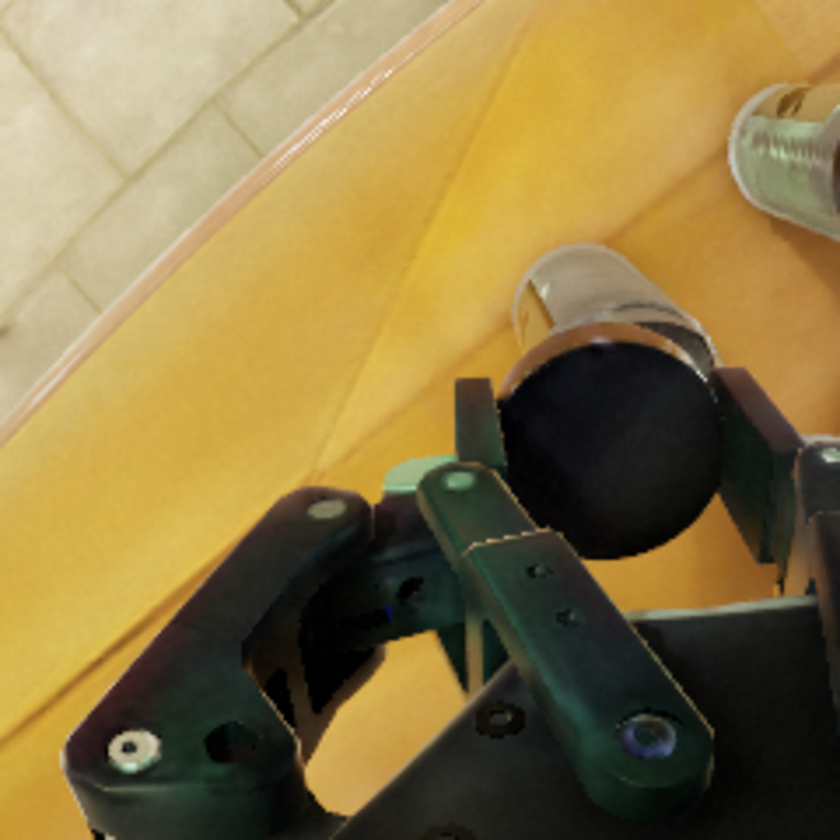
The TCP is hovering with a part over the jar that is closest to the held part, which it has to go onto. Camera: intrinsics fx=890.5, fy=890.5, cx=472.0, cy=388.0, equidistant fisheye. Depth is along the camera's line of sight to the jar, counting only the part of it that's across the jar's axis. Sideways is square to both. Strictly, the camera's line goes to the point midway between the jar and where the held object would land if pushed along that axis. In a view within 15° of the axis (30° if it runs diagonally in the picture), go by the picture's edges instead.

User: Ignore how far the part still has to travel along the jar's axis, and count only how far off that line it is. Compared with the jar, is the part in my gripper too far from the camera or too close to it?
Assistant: It's too close to the camera.
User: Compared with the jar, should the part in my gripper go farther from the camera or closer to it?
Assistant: It should go farther from the camera.
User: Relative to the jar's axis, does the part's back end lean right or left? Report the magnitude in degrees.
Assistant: left, 3.7°
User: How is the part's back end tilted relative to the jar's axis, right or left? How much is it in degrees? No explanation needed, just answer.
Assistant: left, 3.7°
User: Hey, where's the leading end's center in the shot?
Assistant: (602, 430)
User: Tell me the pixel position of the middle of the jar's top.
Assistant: (639, 397)
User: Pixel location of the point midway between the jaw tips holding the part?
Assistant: (600, 417)
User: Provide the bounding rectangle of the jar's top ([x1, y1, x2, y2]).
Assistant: [558, 317, 717, 472]
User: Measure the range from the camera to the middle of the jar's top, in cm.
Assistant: 19.8 cm
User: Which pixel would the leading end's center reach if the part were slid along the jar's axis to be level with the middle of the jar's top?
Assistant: (584, 394)
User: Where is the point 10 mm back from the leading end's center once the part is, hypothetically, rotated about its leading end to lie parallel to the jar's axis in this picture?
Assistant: (612, 450)
